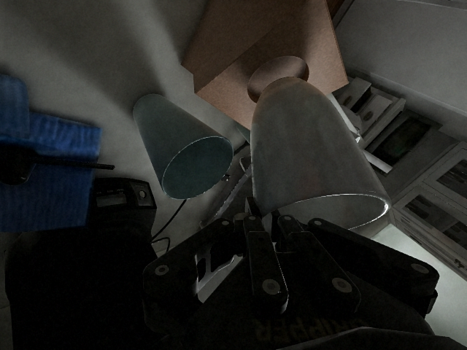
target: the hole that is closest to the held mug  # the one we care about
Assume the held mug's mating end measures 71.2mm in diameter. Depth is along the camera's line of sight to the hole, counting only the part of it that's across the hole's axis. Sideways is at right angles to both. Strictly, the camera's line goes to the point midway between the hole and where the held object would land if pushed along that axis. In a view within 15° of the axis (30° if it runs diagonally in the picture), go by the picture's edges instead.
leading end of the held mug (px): (283, 101)
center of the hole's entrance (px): (277, 84)
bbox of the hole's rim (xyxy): [247, 55, 309, 105]
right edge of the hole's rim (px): (309, 71)
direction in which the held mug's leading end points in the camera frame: [-0.04, -0.84, 0.53]
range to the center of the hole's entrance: 25.2 cm
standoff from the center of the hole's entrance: 18 mm
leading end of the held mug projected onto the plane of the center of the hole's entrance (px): (280, 90)

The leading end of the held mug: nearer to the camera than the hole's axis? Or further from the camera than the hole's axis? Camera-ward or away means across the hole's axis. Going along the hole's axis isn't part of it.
further

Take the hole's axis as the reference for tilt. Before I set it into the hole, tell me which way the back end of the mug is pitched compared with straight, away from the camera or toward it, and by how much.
Toward the camera by 13°

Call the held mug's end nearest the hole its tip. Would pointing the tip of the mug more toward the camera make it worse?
No

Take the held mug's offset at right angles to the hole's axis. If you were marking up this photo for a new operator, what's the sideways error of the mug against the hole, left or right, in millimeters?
Right, 2 mm

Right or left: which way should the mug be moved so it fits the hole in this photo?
left
